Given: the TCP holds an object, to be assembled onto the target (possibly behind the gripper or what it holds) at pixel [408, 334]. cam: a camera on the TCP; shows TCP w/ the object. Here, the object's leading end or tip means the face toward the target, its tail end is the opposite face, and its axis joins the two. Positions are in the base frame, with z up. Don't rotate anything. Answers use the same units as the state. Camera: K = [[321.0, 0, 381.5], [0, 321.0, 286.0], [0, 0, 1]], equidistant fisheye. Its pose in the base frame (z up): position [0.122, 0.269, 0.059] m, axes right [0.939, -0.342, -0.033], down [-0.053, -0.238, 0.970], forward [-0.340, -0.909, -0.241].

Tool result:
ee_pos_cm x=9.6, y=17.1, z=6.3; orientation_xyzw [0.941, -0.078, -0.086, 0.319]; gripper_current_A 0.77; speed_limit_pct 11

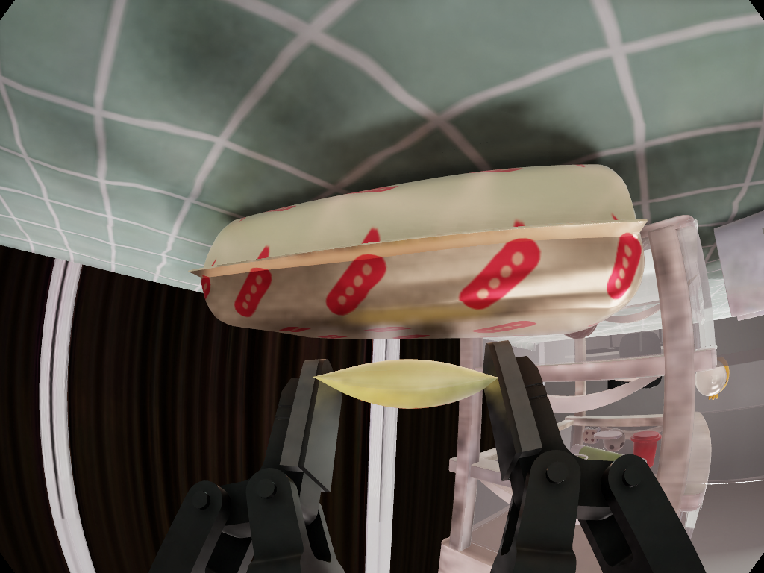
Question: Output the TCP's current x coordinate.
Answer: 9.6 cm
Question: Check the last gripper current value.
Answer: 0.77 A
